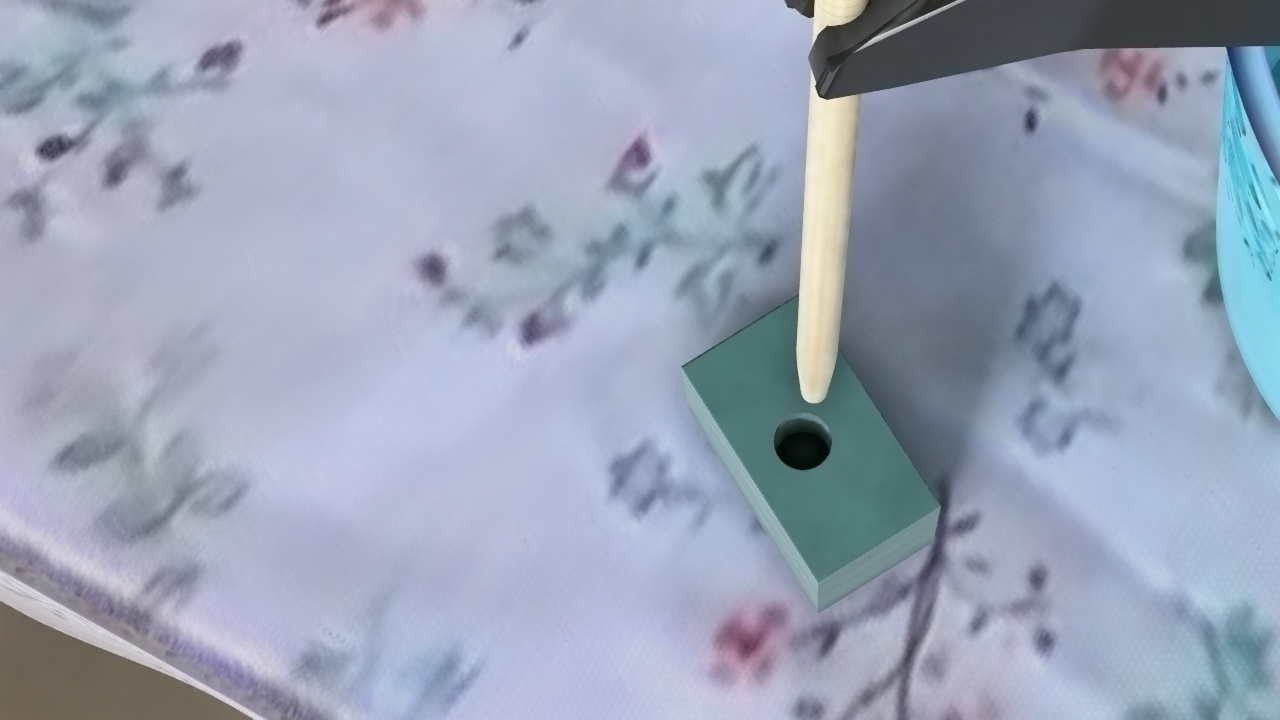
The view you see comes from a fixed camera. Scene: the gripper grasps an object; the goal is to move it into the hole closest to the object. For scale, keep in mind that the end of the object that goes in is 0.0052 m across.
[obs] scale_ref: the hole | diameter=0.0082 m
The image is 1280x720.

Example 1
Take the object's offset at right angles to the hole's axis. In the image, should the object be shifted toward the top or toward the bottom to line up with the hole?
Toward the bottom

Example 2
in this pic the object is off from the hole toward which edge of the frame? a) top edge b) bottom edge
a

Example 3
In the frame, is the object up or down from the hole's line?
It's up from the line in the frame.

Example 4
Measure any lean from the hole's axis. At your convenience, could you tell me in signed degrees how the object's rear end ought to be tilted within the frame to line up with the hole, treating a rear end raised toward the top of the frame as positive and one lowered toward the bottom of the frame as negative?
-4°

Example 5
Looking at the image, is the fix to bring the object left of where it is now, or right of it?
The fix is to bring it left.

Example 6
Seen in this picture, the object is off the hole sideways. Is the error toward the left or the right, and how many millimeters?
Toward the right, 1.6 mm
